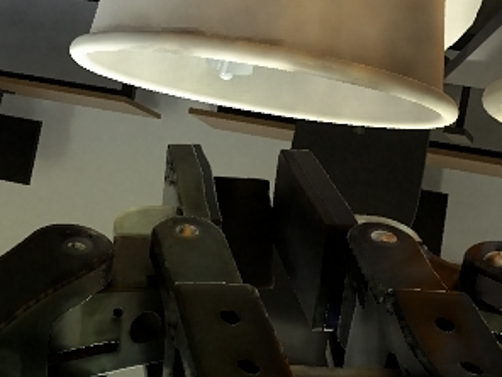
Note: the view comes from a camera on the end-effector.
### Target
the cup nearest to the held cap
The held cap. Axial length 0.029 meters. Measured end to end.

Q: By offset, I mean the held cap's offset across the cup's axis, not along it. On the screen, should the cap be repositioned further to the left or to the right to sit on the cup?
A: It should be repositioned further to the right.
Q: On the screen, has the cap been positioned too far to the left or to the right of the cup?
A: It has been positioned too far to the left.
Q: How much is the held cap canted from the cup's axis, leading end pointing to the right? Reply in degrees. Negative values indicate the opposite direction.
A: -8
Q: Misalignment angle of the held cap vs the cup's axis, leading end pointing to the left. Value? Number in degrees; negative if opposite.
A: 8
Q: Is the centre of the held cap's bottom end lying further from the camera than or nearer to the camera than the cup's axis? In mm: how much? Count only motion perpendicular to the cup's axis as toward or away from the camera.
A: Hard to tell from this view: probably between 8.0 mm nearer and 7.0 mm further. I'd look again from closer, or from another side.
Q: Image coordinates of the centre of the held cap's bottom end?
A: (234,177)
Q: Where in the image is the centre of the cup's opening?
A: (256,93)
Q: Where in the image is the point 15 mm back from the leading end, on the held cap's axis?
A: (232,245)
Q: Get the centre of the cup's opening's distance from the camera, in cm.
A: 18.3 cm
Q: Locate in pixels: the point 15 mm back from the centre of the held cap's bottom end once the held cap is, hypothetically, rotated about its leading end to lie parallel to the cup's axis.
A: (223,244)
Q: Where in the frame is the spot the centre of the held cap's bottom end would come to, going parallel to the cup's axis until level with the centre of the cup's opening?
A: (249,90)
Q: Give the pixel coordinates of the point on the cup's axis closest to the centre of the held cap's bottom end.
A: (241,179)
